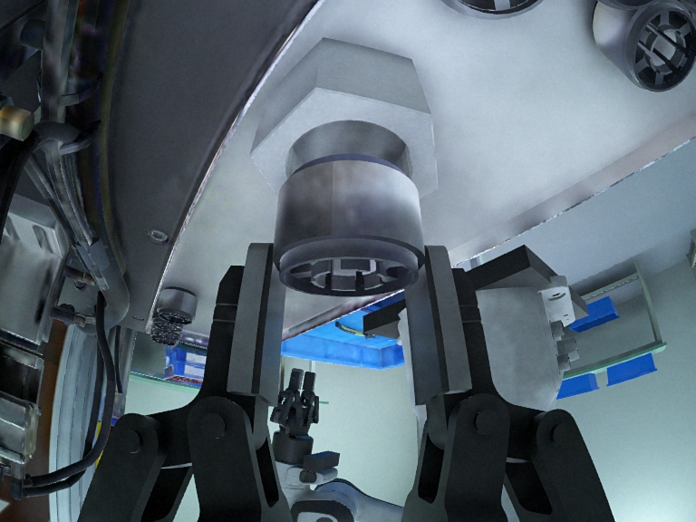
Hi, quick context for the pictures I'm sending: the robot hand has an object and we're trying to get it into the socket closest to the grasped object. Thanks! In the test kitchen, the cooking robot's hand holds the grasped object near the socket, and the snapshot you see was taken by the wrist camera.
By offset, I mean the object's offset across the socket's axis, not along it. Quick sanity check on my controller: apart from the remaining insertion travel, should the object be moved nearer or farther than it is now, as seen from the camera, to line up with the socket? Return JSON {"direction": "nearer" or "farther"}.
{"direction": "farther"}
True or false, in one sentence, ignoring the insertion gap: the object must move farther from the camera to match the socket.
True, it must move farther from the camera.
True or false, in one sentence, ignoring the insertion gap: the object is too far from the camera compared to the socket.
False, it is not too far from the camera.
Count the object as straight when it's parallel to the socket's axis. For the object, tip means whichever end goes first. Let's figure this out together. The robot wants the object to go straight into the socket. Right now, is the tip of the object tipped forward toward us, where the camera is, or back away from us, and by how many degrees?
Forward toward us, 8.8 degrees.
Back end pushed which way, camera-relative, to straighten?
Toward the camera.
